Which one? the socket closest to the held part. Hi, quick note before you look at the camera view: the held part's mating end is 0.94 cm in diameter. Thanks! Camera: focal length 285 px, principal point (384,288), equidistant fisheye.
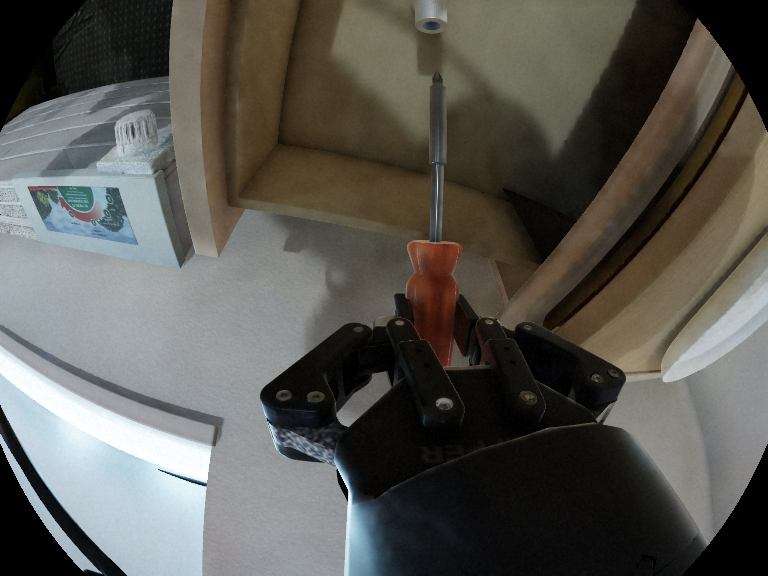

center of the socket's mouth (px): (431,25)
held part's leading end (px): (437,71)
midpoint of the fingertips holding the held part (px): (428,307)
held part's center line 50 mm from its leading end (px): (437,148)
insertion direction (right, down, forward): [0.01, -0.95, -0.30]
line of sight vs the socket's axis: 55.0 degrees
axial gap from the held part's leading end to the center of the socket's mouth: 29.8 mm
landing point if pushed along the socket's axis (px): (435,32)

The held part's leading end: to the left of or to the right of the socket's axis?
right

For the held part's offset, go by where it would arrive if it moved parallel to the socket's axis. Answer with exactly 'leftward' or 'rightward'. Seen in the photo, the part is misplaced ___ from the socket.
rightward

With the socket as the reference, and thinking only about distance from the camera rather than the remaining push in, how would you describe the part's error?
Further from the camera than the target

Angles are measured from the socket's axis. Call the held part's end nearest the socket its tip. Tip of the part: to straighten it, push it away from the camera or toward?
Toward

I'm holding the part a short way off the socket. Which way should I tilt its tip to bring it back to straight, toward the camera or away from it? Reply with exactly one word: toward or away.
toward

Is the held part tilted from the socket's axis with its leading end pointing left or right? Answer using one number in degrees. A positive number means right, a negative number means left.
+0.2

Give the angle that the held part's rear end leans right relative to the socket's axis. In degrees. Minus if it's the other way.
-0.2
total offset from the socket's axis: 7.6 mm
